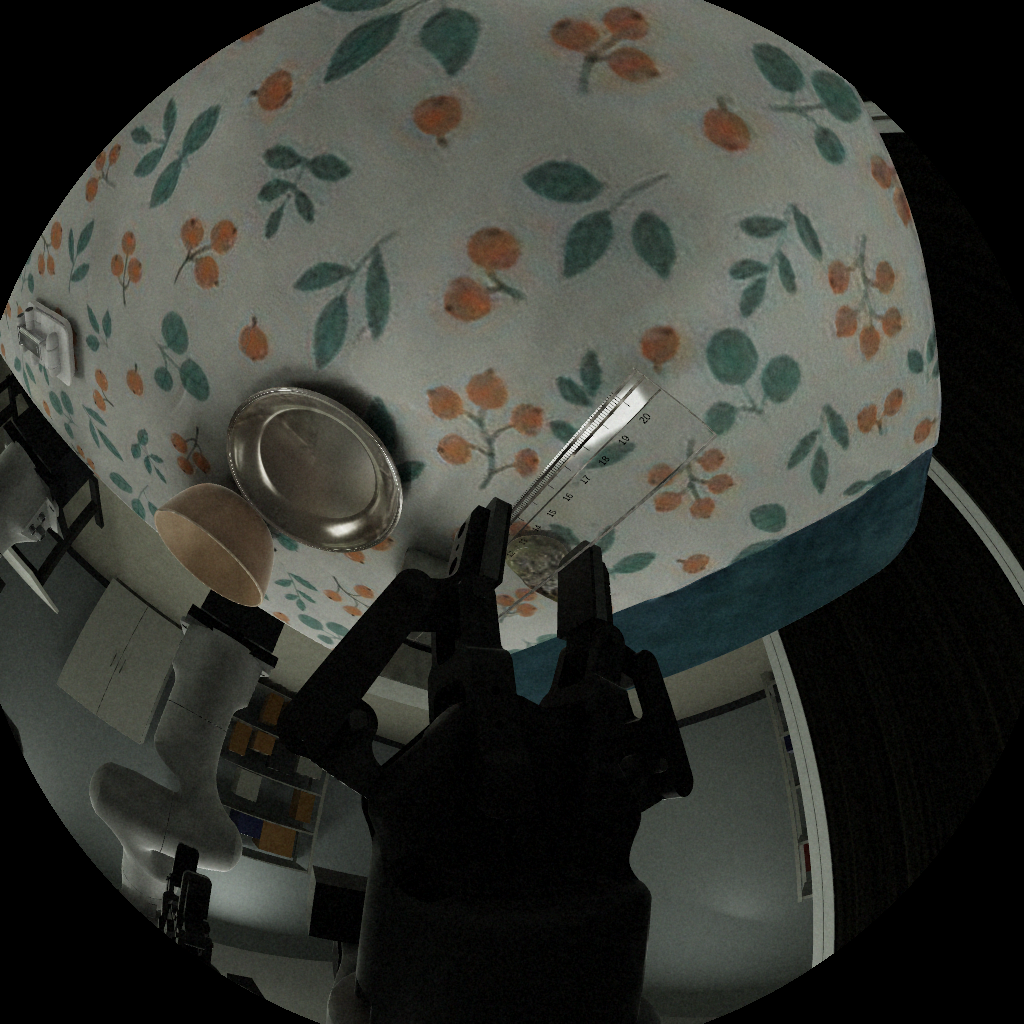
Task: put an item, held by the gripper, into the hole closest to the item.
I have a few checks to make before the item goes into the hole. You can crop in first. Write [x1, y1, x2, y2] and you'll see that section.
[370, 600, 490, 720]
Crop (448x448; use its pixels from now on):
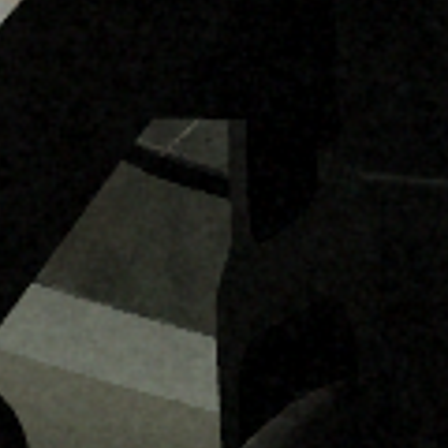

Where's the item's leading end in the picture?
(208,169)

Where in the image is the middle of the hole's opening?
(203,179)

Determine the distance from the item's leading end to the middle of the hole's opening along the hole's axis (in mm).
4.2 mm

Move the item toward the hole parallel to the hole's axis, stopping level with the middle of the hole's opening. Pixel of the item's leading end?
(202,177)

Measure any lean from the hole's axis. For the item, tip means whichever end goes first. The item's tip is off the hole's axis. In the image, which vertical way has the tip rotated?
Up

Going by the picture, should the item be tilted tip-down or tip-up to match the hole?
tip-down

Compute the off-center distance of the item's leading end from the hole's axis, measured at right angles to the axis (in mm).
0.4 mm
